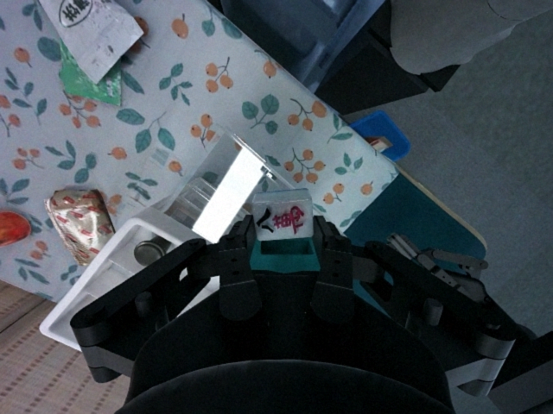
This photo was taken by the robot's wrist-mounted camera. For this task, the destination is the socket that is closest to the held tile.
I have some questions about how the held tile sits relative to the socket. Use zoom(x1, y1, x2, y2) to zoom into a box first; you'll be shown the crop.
zoom(230, 170, 370, 310)
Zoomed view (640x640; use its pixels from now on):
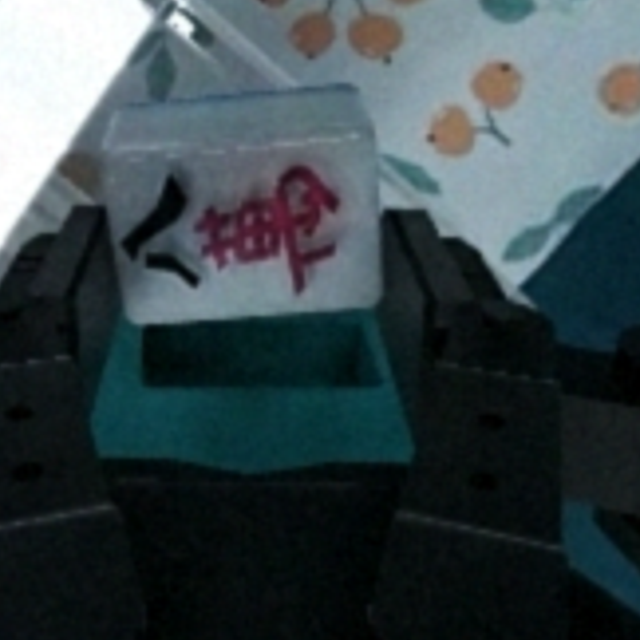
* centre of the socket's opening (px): (257, 353)
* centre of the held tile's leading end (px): (253, 287)
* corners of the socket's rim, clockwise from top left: (143, 322), (360, 323), (385, 388), (138, 387)
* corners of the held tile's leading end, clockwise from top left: (140, 267), (367, 248), (383, 311), (127, 330)
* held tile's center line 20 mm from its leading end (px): (242, 185)
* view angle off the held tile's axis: 58.9°
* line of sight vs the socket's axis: 59.7°
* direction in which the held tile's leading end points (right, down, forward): [0.11, 0.91, 0.40]
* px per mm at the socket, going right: 4.8
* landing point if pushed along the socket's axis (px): (247, 411)
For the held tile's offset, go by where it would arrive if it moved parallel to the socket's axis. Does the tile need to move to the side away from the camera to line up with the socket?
Yes
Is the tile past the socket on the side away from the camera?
No
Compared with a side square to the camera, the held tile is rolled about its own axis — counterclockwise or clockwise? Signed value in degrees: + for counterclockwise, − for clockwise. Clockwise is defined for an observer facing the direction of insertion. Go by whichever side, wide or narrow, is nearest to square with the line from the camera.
-2.7
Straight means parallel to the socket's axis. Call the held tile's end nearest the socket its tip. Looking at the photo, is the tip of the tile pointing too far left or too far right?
It's pointing too far right.
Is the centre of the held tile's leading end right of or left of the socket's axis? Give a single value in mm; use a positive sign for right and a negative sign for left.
-1.4
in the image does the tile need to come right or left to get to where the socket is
right
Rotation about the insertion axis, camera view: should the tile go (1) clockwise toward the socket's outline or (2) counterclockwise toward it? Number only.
2
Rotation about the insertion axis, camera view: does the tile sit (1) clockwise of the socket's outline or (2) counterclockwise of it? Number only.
1
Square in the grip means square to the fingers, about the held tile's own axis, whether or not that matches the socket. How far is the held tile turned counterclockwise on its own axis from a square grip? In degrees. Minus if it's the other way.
0.0
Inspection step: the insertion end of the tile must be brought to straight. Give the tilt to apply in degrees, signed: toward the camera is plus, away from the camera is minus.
5.1°
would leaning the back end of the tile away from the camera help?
yes
